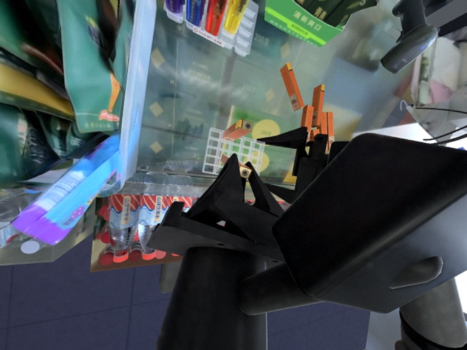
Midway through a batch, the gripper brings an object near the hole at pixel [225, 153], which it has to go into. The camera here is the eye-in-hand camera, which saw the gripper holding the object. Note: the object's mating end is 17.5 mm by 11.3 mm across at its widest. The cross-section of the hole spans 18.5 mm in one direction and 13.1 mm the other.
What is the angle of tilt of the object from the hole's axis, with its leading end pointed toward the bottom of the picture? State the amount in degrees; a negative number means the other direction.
-10

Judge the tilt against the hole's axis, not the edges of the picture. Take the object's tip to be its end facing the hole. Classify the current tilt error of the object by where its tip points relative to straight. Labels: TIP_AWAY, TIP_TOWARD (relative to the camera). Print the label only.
TIP_AWAY

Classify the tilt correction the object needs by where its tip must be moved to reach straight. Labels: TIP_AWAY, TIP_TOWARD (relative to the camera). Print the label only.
TIP_TOWARD

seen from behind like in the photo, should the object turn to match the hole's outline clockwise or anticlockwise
anticlockwise

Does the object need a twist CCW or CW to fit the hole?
It needs a 9° twist CCW.

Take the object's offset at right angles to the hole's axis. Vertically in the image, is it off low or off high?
Low
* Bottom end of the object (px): (226, 159)
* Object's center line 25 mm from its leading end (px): (230, 162)
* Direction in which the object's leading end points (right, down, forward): [-0.25, -0.26, 0.93]
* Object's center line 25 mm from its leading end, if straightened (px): (231, 158)
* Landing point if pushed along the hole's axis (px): (224, 159)
